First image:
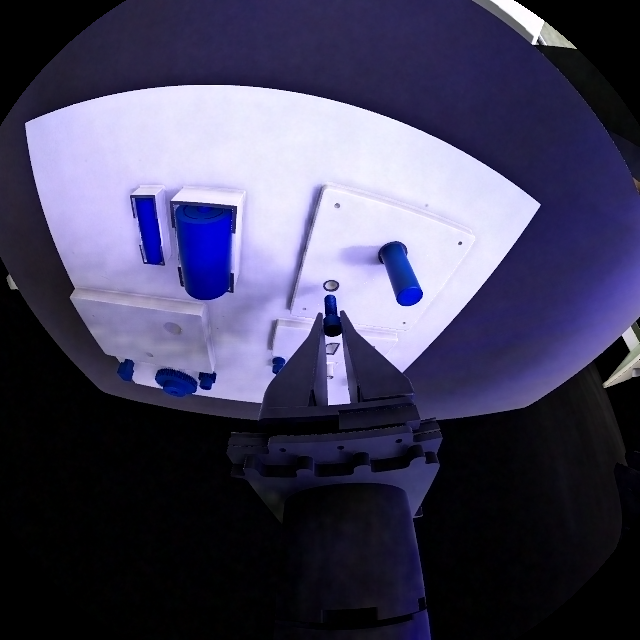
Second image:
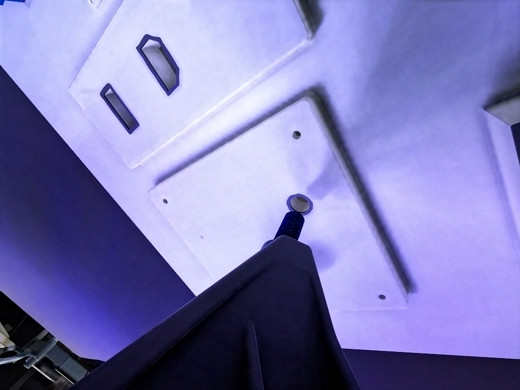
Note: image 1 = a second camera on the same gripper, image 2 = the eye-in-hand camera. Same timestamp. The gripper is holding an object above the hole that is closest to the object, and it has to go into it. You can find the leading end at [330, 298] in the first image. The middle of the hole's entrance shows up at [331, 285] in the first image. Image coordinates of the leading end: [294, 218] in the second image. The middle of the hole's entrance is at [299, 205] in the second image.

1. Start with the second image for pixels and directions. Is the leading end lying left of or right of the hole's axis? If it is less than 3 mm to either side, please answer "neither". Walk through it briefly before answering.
Leading end at [294, 218], hole at [299, 205]
Gap along the axis ≈ 12.3 mm
Pushed straight in, it lands at [301, 202]
Its miss has a component of 1.0 px right
Scale that way ≈ 2.26 px/mm
Offset = 1.0 / 2.26 = 0.4 mm
=> neither
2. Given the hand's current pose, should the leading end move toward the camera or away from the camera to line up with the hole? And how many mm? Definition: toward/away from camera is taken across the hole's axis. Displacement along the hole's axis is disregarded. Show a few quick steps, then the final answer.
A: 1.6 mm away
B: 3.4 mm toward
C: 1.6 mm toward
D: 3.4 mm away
The second image: leading end at [294, 218], hole at [299, 205]
The first image: leading end at [330, 298], hole at [331, 285]
Let g be the gap along the axis, d the offset away from the second image's camera, and s the offset to the right in the second image
s ≈ 0.4 mm
In the second image it looks 5.9 mm out along the axis: 0.59 g + 0.81 d = 5.9
In the first image it looks 8.6 mm out along the axis: 0.69 g - 0.28 d - 0.67 s = 8.6
Solving: g = 12.2 mm, d = -1.6 mm
=> A
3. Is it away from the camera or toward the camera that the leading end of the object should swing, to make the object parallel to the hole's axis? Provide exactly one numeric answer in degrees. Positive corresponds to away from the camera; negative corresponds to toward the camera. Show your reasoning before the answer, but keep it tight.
If it were straight, the object would be seen about 39° from end-on
It's seen about 40° from end-on
Its tail end leans 40 - 39 = 1° away from the camera, so its leading end points toward the camera
=> 1
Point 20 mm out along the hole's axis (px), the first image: [333, 306]
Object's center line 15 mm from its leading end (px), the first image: [331, 314]
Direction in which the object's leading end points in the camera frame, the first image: [-0.05, -0.77, 0.64]
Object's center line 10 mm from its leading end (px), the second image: [287, 234]
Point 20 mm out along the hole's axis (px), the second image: [287, 232]
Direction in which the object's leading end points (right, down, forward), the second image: [0.37, -0.52, 0.77]
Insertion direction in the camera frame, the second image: [0.37, -0.50, 0.78]
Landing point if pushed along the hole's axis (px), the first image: [328, 286]
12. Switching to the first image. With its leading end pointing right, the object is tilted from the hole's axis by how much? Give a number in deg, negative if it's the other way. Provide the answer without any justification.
-1
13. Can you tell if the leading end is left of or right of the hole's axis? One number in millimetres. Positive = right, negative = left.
-1.7
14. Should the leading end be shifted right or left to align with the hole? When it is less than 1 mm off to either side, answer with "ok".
Right
